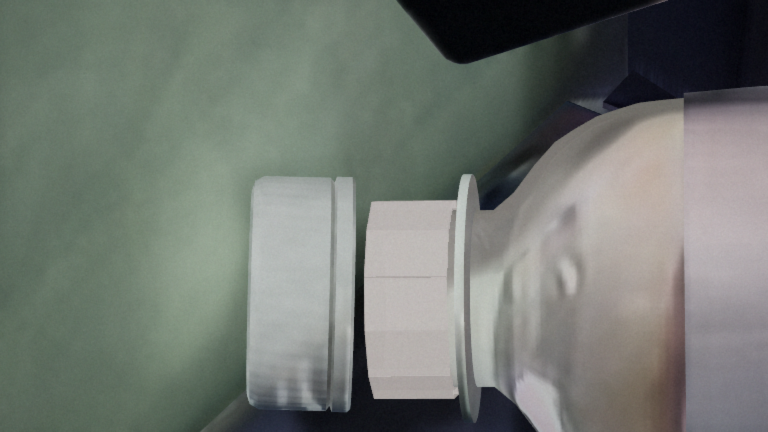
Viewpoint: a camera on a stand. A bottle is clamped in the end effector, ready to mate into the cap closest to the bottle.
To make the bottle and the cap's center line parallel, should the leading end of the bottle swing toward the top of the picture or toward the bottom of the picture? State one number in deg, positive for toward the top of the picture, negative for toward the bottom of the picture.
2
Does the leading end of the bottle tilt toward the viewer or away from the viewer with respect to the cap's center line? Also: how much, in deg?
8 degrees away
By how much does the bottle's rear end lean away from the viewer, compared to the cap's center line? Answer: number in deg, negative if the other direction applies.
-8
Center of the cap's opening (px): (352, 294)
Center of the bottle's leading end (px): (375, 299)
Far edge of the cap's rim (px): (350, 294)
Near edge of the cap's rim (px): (354, 294)
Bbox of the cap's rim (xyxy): [349, 190, 355, 398]
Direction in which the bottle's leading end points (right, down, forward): [-0.99, 0.01, 0.11]
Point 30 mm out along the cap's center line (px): (533, 298)
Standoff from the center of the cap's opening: 3.8 mm
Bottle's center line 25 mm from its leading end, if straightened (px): (527, 302)
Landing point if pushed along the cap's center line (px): (352, 298)
